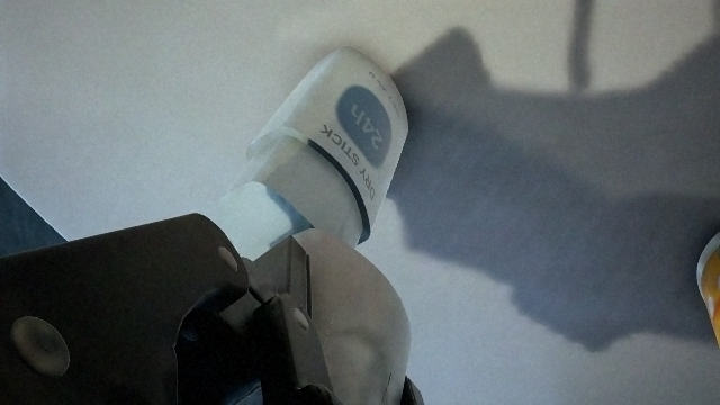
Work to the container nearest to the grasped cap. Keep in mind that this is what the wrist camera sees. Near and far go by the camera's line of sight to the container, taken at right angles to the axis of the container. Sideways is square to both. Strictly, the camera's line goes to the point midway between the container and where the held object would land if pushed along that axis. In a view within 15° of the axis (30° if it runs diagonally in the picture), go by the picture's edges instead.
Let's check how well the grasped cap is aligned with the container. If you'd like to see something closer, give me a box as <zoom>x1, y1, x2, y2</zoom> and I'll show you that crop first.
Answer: <zoom>200, 25, 580, 405</zoom>
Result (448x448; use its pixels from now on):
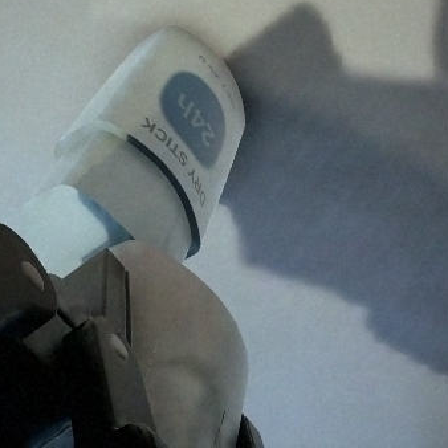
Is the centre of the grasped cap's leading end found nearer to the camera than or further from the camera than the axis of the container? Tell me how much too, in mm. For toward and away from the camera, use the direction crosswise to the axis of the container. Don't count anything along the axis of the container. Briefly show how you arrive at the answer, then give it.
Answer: Leading end at [166, 322], container at [93, 261]
Gap along the axis ≈ 6.6 mm
Pushed straight on, it lands at [173, 304]
Its miss has a component of 5.0 px further from the camera
Scale that way ≈ 3.26 px/mm
Offset = 5.0 / 3.26 = 1.5 mm
=> 1.5 mm further
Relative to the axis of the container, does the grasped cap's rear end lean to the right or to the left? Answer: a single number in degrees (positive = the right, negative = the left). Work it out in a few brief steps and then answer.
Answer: Leading end at [166, 322]
10 mm back along its center line: [155, 353]
If it were straight, that would be at [154, 353]
The difference has a component of 0.7 px to the right
At about 4.69 px/mm, that's 0.7 / 4.69 = 0.1 mm
Its rear end leans asin(0.1 / 10) = 1° that way, so its leading end points to the left
=> 1
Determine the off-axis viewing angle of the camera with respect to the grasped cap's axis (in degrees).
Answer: 43
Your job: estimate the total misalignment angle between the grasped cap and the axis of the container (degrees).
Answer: 1
